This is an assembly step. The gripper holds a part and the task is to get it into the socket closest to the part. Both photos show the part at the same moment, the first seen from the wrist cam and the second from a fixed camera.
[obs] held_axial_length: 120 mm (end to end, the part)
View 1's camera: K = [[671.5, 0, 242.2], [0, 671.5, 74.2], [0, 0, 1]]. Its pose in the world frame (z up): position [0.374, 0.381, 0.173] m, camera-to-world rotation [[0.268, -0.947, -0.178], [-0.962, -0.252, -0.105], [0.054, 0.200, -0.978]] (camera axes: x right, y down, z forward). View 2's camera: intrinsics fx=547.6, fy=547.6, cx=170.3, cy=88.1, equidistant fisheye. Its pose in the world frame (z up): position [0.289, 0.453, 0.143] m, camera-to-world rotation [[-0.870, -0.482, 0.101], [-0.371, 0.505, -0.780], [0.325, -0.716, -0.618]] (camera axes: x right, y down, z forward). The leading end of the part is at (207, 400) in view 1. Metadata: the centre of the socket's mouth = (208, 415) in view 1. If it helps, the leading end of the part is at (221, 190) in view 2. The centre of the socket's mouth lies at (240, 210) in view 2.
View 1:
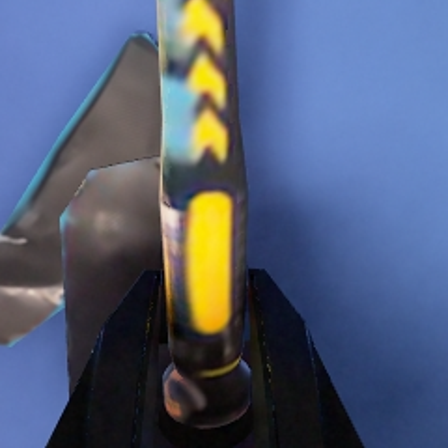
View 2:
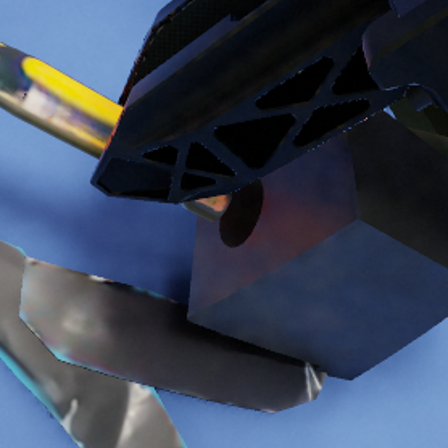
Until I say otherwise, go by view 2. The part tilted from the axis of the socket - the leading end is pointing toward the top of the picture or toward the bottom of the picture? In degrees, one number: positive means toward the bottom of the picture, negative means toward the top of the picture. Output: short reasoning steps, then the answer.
Leading end at (221, 190)
50 mm back along its center line: (42, 96)
If it were straight, that would be at (43, 94)
The difference has a component of 2.8 px toward the bottom of the picture
At about 4.4 px/mm, that's 2.8 / 4.4 = 0.6 mm
Its back end leans asin(0.6 / 50) = 1° that way, so its leading end points toward the top of the picture
Answer: -1

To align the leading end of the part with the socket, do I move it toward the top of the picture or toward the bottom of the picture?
Down

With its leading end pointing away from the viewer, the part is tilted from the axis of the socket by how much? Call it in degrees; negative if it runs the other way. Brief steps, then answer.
If it were straight, the part would be seen about 63° from end-on
It's seen about 65° from end-on
Its back end leans 65 - 63 = 2° away from the viewer, so its leading end points toward the viewer
Answer: -2

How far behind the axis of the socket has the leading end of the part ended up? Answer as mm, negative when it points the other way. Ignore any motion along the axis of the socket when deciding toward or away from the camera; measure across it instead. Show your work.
View 2: leading end at (221, 190), socket at (240, 210)
View 1: leading end at (207, 400), socket at (208, 415)
Let g be the gap along the axis, d the offset away from view 2's camera, and s the offset downward in view 2
s ≈ -2.2 mm
In view 2 it looks 6.7 mm out along the axis: 0.87 g + 0.5 d = 6.7
In view 1 it looks 0.1 mm across the axis (right is positive): 0.75 d - 0.66 s = 0.1
Solving: g = 8.7 mm, d = -1.8 mm
Answer: -1.8
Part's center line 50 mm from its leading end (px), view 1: (202, 209)
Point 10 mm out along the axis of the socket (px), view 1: (206, 385)
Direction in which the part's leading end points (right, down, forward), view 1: [0.00, 0.91, 0.42]
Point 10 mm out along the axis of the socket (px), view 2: (210, 194)
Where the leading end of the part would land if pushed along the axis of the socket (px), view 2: (247, 204)
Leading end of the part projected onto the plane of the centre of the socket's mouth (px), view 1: (209, 426)
